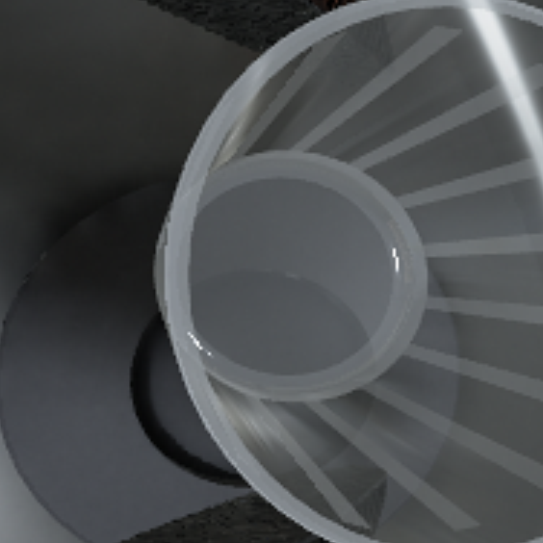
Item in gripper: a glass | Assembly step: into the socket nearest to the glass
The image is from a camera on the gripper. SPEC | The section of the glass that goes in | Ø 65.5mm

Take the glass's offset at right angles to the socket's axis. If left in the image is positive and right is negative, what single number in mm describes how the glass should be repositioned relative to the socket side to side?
+1.5 mm

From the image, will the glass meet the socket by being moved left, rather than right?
Yes

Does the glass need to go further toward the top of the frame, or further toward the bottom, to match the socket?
Further toward the bottom

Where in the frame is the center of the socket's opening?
(263, 379)

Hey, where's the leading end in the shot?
(292, 277)

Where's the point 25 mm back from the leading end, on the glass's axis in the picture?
(318, 278)

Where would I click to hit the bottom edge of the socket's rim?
(268, 486)

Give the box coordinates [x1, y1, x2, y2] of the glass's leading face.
[160, 164, 404, 387]

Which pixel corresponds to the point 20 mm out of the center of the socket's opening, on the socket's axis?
(279, 385)

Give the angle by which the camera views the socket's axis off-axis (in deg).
12

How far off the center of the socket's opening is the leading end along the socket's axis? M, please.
Hard to tell when looking along the axis: roughly 0.0280 to 0.0590 m. A side view would help.

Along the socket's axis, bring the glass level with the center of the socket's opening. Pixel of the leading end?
(264, 278)

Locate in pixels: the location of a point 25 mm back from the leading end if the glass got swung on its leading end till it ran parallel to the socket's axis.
(317, 277)

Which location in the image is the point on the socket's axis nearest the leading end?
(291, 389)

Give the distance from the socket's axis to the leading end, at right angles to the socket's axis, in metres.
0.0305
